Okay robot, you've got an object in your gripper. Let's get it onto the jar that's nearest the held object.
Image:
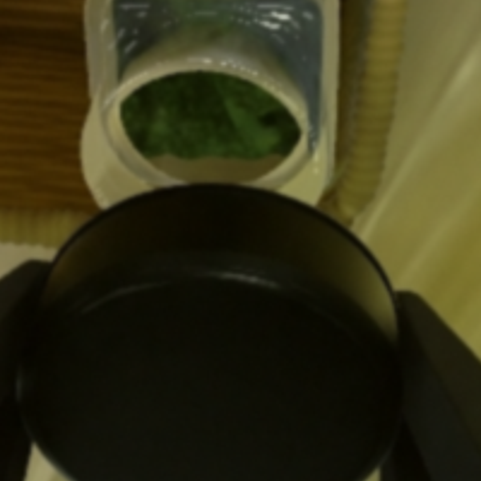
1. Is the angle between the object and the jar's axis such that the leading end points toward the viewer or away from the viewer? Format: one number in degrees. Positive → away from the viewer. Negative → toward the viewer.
0
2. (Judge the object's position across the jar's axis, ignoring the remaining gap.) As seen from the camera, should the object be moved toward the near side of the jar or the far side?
near
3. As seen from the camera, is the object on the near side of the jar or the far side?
far
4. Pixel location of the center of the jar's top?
[203, 166]
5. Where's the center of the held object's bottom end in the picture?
[219, 329]
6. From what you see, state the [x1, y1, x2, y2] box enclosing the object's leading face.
[40, 180, 399, 450]
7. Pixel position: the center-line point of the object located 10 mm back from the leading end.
[212, 391]
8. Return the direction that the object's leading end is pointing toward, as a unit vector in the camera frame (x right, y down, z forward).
[0.01, -0.51, 0.86]
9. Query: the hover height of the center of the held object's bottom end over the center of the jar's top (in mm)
33
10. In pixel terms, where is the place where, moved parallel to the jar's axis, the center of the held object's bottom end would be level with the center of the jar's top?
[236, 178]
